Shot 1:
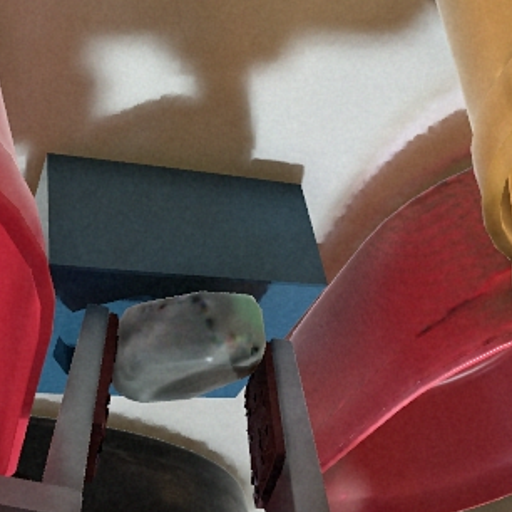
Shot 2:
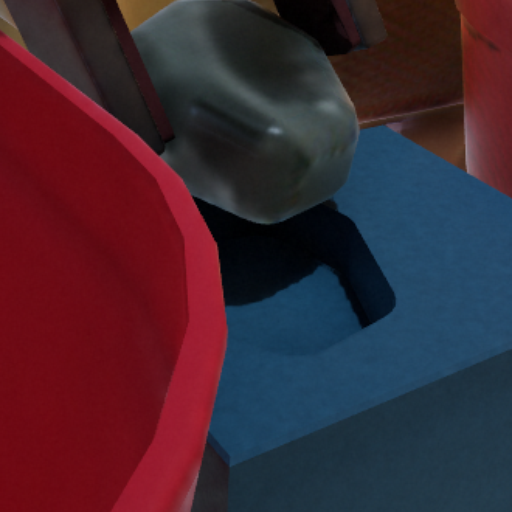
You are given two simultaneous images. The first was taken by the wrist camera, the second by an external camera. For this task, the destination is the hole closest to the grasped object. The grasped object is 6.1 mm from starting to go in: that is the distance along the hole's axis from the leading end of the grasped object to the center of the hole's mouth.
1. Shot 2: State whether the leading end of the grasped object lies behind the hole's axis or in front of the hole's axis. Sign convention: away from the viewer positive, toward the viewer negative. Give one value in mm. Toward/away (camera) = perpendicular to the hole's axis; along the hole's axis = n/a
24.6

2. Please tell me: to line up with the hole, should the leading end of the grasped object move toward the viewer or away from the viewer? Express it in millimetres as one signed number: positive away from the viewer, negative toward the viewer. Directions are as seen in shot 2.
-24.6
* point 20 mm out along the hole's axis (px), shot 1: (128, 409)
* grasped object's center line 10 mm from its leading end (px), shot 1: (183, 357)
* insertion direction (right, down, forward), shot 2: [-0.09, 0.93, 0.35]
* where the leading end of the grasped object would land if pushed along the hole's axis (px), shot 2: (232, 179)
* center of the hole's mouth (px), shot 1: (121, 341)
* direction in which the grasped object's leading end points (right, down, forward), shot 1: [-0.13, -0.91, 0.39]

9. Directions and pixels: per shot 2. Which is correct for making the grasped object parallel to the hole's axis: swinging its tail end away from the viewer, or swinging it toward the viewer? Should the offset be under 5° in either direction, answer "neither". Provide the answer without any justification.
away

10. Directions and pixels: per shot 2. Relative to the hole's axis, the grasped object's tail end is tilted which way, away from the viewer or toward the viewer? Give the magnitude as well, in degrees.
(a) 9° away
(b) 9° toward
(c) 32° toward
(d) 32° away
b
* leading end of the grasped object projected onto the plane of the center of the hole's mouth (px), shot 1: (176, 296)
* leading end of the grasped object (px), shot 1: (179, 317)
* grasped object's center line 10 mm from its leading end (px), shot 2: (244, 92)
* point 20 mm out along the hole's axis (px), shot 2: (273, 125)

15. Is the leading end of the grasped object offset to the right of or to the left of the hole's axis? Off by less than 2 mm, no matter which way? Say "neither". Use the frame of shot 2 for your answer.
left
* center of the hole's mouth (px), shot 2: (265, 255)

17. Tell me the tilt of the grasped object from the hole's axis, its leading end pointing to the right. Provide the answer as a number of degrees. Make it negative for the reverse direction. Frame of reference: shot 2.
-8

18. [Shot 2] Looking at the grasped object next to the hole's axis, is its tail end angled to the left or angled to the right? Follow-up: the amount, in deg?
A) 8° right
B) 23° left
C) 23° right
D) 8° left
A
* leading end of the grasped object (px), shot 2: (234, 145)
